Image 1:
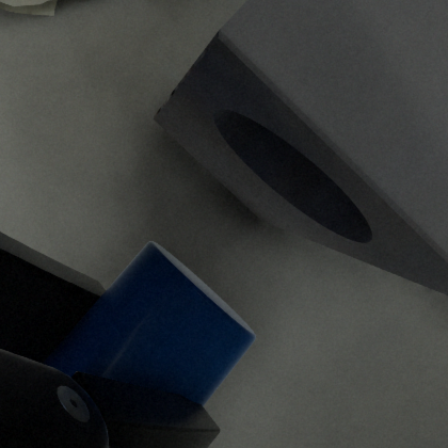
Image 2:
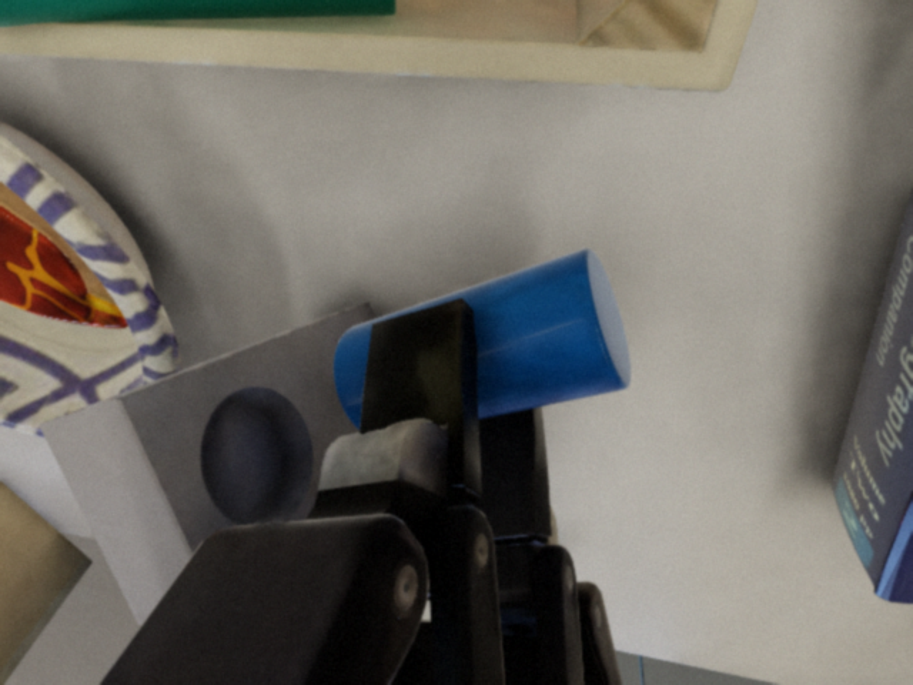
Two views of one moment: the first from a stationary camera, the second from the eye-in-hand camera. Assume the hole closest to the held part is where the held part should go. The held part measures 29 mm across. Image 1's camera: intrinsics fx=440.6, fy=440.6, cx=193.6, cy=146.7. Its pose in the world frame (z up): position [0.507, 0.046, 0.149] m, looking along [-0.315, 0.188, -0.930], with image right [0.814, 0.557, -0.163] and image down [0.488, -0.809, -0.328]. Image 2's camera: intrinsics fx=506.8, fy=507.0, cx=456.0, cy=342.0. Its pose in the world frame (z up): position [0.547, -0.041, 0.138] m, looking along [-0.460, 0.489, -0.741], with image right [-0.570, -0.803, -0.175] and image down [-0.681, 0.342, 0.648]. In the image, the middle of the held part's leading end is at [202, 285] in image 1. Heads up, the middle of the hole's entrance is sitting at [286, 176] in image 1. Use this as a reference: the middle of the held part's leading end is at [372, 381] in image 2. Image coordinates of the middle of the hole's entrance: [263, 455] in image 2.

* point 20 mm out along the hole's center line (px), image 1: [210, 265]
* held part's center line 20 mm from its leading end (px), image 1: [137, 364]
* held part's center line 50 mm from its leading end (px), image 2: [562, 329]
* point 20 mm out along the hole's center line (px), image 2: [327, 442]
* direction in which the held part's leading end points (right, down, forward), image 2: [-0.86, 0.25, 0.44]
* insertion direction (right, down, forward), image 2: [-0.88, 0.24, 0.42]
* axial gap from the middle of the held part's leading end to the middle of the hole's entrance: 24.7 mm
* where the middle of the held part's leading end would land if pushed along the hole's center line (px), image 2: [298, 400]
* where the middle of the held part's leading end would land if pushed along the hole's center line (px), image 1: [279, 197]
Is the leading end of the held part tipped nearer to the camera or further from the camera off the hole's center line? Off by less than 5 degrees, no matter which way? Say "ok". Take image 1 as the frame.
ok
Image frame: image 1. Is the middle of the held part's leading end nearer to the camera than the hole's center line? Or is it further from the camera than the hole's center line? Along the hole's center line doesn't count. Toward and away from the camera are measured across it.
further
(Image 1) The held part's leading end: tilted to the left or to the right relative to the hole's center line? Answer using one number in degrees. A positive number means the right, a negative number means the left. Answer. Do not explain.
-1
